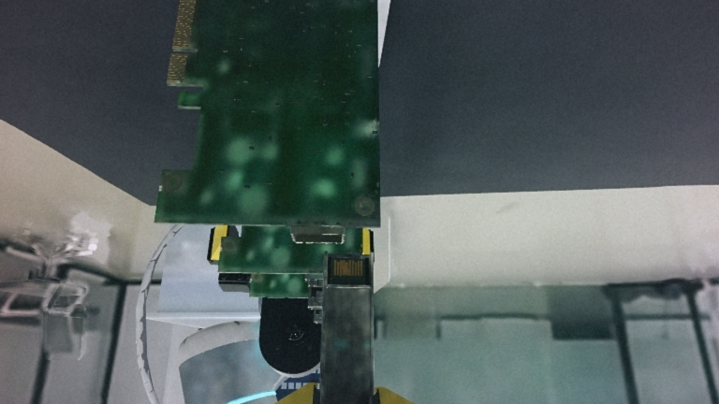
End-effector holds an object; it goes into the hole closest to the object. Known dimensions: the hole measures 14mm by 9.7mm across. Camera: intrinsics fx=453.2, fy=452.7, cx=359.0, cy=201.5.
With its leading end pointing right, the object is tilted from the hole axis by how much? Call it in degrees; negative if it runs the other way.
0
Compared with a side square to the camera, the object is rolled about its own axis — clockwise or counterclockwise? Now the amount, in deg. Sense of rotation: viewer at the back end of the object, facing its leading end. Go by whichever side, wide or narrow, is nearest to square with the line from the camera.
clockwise, 4 deg
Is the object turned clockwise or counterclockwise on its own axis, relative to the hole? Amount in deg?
clockwise, 2 deg
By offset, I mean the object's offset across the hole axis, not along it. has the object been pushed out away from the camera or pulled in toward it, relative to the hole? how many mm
pulled in toward the camera, 4.4 mm
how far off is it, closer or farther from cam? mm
closer, 4.4 mm
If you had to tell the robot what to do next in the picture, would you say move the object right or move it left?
I'd say move it left.
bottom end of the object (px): [348, 252]
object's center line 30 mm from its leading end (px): [346, 365]
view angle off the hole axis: 75 deg
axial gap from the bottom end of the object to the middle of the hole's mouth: 5.1 mm
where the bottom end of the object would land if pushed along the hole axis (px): [348, 235]
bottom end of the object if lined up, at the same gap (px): [317, 255]
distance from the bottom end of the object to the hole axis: 9.7 mm
